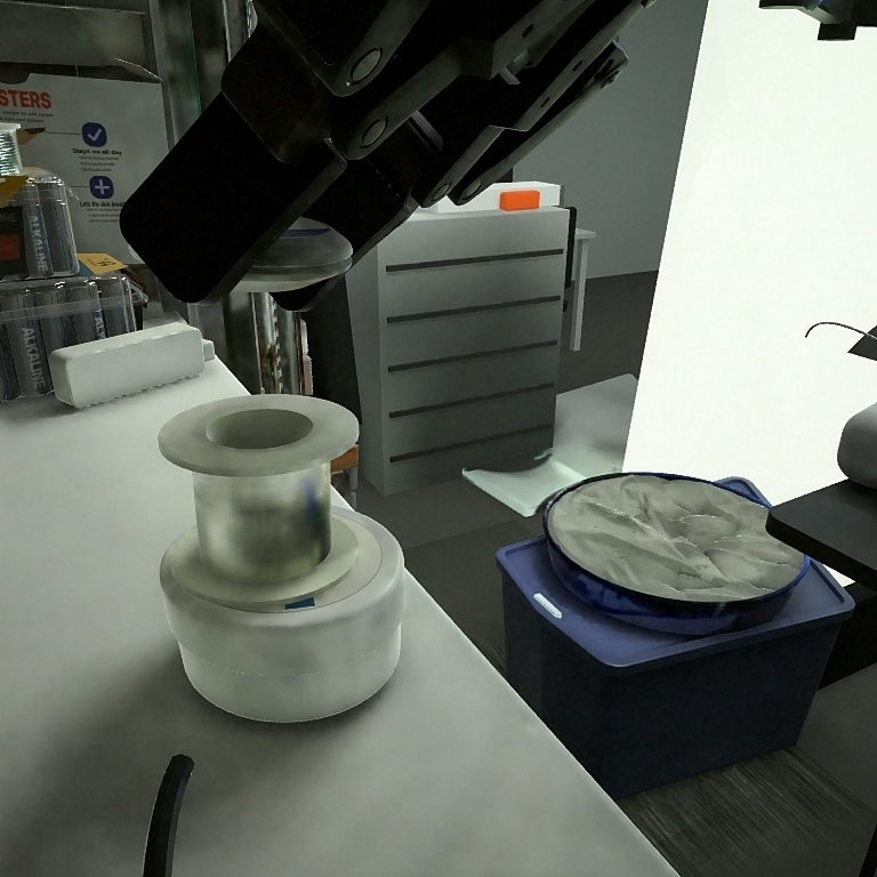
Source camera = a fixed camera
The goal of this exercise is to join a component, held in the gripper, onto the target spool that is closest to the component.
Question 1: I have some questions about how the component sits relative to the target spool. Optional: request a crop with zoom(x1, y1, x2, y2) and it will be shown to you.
zoom(120, 210, 470, 560)
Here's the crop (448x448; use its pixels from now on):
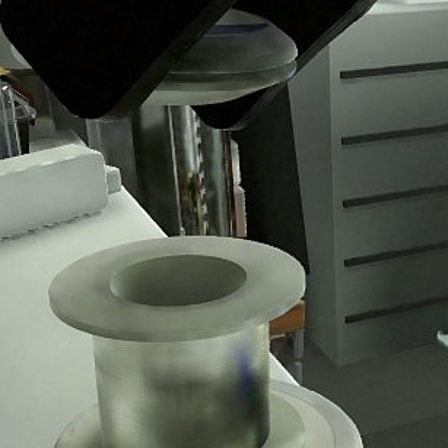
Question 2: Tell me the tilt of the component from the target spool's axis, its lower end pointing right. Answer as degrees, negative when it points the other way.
-5
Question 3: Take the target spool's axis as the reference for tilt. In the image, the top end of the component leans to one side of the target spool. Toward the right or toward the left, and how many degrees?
Toward the right, 5°
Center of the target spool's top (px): (178, 278)
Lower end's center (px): (159, 85)
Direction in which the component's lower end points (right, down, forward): [-0.10, 0.92, 0.39]
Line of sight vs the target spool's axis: 68°
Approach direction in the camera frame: [-0.01, 0.91, 0.40]
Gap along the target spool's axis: 34 mm
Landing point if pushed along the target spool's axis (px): (177, 278)
